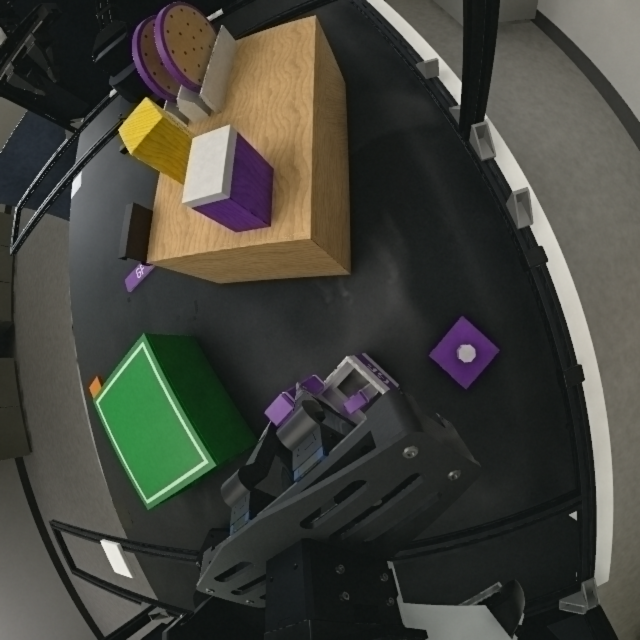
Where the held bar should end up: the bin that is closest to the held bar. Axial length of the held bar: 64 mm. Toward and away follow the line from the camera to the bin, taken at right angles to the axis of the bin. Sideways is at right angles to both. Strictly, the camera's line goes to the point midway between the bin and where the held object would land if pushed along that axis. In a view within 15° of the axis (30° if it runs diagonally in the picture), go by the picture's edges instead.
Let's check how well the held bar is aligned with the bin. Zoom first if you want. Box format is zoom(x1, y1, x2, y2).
zoom(190, 230, 420, 460)
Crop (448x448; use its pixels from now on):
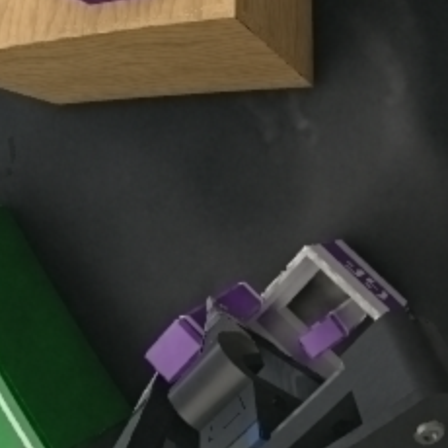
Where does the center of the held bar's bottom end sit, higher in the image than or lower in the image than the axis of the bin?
Higher
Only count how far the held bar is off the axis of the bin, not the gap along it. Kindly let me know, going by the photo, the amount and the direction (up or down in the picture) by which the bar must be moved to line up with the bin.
Down, 21.4 mm
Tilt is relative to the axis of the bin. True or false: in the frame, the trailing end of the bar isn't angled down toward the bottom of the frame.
False
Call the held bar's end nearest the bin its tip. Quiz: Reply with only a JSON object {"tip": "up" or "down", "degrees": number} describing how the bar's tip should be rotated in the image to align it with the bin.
{"tip": "down", "degrees": 5}
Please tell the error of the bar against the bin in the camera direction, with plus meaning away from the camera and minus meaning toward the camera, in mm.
+16.4 mm
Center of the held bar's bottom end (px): [241, 306]
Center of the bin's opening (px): [309, 329]
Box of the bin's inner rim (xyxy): [238, 254, 384, 400]
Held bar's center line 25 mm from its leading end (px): [218, 321]
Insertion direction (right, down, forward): [0.31, 0.07, 0.95]
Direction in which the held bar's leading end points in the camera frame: [0.31, -0.03, 0.95]
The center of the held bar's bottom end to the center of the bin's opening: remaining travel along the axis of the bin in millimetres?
Unclear from this far: about 0 to 18 mm. A closer look would settle it.
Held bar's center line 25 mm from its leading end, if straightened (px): [218, 315]
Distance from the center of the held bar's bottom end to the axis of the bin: 27.0 mm
